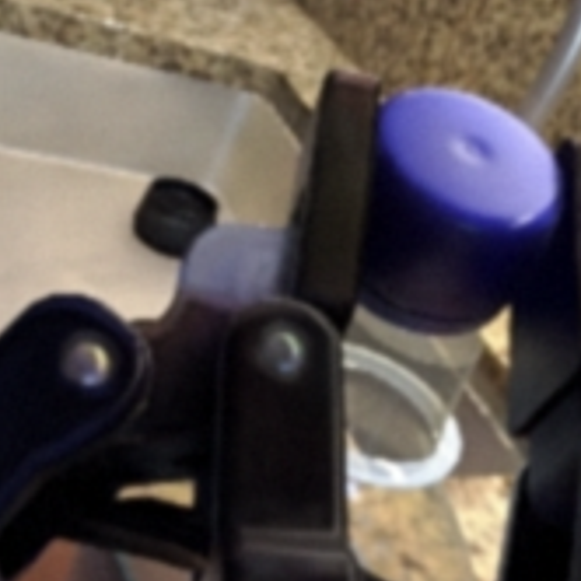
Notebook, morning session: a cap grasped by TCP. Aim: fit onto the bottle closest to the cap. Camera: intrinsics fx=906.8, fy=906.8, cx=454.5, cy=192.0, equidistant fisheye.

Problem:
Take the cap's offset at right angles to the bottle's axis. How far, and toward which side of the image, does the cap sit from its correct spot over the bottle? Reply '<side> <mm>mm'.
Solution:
left 3.4mm

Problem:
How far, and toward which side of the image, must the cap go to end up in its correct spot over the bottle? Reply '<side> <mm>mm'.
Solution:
right 3.4mm

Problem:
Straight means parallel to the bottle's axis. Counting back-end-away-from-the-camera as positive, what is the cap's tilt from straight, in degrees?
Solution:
-19 degrees
